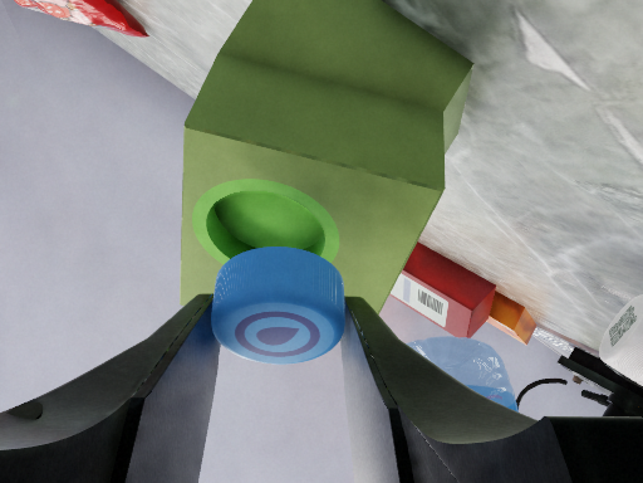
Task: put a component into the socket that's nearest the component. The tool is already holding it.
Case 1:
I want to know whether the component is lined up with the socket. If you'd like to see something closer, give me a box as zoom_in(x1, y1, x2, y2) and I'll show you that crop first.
zoom_in(190, 140, 460, 410)
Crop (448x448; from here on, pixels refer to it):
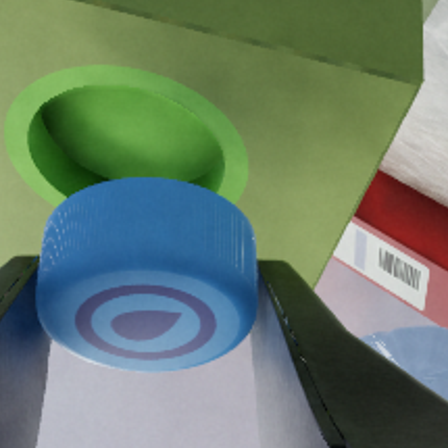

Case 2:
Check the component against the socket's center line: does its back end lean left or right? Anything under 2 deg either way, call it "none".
Right

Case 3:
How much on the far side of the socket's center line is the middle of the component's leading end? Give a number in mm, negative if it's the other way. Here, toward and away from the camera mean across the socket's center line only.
-3

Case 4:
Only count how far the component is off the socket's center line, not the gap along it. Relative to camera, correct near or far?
Far

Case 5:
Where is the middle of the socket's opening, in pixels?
[125, 158]

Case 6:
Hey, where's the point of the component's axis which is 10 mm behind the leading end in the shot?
[147, 300]

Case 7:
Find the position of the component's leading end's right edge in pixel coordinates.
[253, 259]

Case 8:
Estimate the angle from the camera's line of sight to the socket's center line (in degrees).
49 deg

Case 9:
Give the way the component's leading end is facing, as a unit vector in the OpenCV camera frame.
[0.00, -0.75, 0.66]

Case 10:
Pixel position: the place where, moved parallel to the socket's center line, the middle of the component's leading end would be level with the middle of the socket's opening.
[169, 157]
